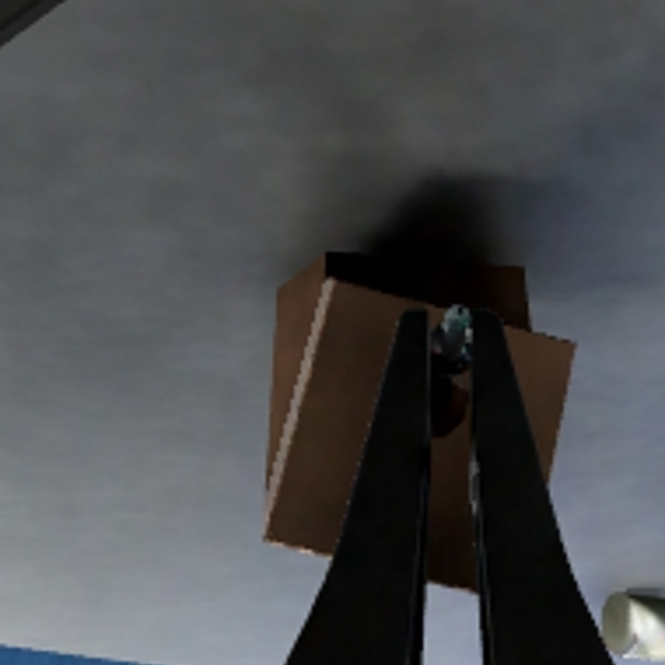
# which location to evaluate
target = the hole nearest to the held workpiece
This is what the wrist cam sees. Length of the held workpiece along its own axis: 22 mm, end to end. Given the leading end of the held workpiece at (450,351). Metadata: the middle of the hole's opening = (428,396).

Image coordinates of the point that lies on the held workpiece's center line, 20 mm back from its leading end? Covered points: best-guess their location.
(457,322)
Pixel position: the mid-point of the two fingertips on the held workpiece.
(450,327)
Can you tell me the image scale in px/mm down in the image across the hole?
7.8
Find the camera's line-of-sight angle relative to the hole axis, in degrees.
10°
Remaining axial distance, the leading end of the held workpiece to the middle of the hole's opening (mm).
Unclear from nearly end-on: probably 0 to 12 mm. A look from the side would settle it.
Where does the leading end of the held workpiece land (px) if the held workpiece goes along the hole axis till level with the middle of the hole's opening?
(441,348)
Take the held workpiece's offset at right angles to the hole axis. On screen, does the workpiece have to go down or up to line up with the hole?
Down
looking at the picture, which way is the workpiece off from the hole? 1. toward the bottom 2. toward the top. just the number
2
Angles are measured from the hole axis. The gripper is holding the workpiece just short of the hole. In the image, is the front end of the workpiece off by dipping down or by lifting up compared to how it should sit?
down
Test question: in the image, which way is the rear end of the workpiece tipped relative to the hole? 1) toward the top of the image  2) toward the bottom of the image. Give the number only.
1
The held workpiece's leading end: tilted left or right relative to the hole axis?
right
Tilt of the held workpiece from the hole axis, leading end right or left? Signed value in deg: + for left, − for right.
-7
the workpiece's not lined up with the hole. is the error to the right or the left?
to the right
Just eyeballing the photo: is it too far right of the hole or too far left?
It's too far right.
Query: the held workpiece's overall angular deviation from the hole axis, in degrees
14°
